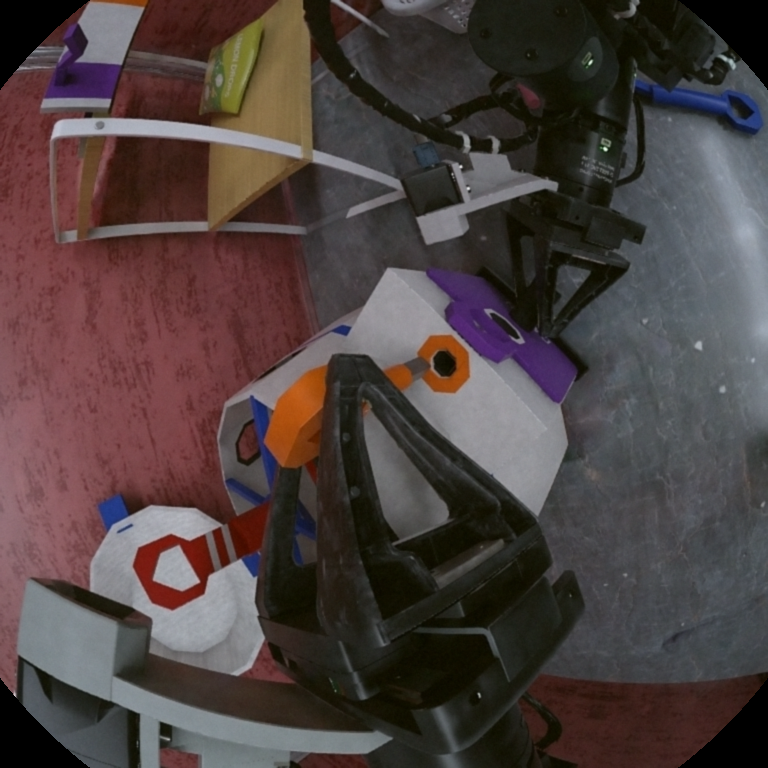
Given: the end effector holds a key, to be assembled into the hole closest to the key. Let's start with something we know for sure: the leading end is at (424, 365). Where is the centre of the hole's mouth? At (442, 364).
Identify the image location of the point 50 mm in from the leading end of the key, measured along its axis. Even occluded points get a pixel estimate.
(362, 395)
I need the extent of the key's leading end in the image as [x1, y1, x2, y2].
[416, 356, 432, 374]
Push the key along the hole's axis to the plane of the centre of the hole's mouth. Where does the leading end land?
(436, 361)
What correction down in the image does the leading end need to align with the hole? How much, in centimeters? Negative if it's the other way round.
0.3
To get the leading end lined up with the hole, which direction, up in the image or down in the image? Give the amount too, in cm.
down, 0.3 cm
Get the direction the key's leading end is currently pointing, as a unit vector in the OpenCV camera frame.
[0.60, -0.29, 0.75]
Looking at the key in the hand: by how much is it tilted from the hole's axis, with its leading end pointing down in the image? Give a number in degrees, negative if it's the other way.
-5
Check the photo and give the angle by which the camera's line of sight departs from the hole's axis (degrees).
30°
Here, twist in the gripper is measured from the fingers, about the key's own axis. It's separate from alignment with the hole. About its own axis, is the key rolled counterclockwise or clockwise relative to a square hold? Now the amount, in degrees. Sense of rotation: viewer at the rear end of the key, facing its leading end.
counterclockwise, 11°
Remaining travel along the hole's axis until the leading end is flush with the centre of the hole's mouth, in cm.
1.3 cm
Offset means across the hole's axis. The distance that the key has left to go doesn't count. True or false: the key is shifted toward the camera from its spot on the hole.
False
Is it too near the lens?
No
